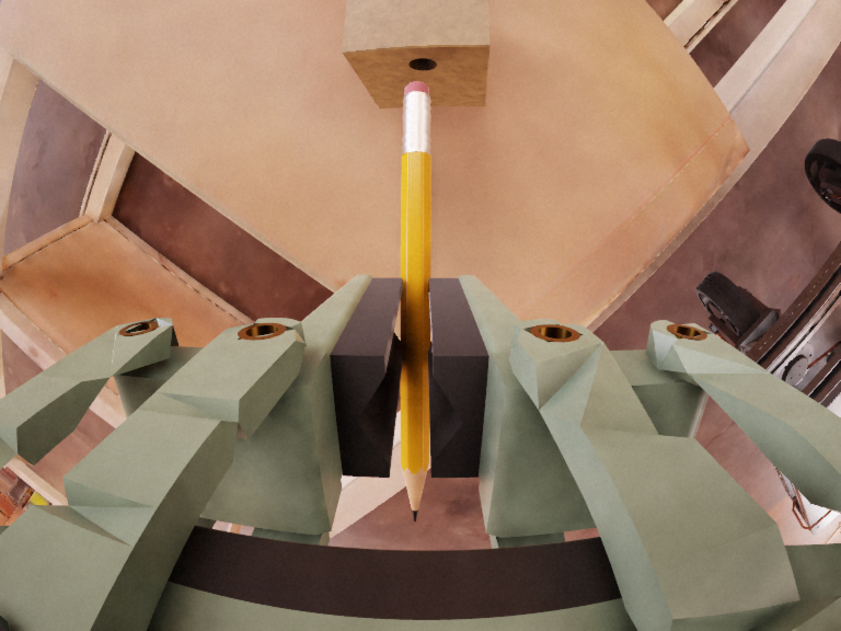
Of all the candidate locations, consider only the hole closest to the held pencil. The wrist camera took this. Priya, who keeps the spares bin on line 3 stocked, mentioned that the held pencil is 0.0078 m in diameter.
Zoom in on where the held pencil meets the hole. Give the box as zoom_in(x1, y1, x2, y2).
zoom_in(330, 0, 490, 160)
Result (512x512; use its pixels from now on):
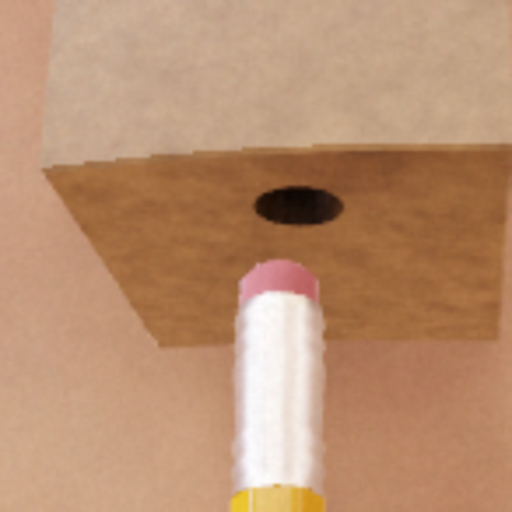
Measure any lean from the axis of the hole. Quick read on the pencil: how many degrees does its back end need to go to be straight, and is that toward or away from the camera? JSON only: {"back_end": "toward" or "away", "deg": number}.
{"back_end": "away", "deg": 5}
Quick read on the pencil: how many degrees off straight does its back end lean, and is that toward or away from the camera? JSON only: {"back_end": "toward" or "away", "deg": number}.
{"back_end": "toward", "deg": 5}
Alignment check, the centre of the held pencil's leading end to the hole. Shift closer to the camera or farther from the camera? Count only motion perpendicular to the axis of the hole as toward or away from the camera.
farther
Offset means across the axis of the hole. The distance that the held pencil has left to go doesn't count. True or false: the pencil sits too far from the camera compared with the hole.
False
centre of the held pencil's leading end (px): [280, 273]
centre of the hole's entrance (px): [298, 206]
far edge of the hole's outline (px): [298, 226]
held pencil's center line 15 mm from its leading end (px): [278, 424]
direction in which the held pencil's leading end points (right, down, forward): [0.01, -1.00, -0.06]
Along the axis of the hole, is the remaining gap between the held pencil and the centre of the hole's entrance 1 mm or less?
no
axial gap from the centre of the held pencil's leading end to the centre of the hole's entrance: 10 mm
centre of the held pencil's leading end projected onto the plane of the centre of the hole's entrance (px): [282, 180]
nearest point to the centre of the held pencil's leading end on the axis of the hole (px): [297, 297]
